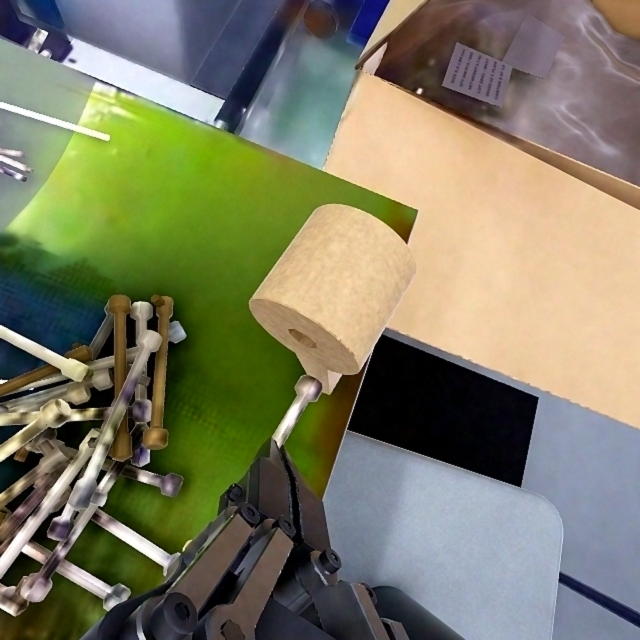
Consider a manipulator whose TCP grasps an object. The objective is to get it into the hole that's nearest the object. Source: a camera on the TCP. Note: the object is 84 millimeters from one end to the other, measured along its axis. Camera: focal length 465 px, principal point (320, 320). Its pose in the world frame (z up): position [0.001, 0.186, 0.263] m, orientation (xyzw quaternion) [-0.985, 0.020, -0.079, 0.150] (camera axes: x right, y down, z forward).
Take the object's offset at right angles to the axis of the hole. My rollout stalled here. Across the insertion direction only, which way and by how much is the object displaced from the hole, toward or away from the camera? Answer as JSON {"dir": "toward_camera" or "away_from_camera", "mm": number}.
{"dir": "away_from_camera", "mm": 4.1}
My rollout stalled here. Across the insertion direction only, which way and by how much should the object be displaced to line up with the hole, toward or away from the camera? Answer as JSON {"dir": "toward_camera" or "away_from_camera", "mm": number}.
{"dir": "toward_camera", "mm": 4.1}
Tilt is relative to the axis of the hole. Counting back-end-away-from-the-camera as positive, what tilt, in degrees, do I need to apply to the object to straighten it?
4 degrees
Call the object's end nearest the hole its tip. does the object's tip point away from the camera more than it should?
yes
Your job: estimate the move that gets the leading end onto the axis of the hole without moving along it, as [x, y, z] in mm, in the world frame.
[-11.0, 7.7, 4.3]
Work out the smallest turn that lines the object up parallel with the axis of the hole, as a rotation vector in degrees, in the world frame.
[3, -2, -1]
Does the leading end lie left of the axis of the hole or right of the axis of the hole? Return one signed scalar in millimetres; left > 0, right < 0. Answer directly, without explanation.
-13.5
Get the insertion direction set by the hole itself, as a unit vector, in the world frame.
[0.57, 0.82, 0.00]
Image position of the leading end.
(313, 380)
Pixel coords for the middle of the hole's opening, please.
(302, 338)
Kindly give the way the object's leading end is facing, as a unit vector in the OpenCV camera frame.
[0.49, -0.78, 0.40]
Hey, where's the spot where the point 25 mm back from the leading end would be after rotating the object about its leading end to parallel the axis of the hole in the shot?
(282, 431)
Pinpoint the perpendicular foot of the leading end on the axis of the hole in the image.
(287, 361)
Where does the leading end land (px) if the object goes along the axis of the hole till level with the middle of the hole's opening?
(327, 357)
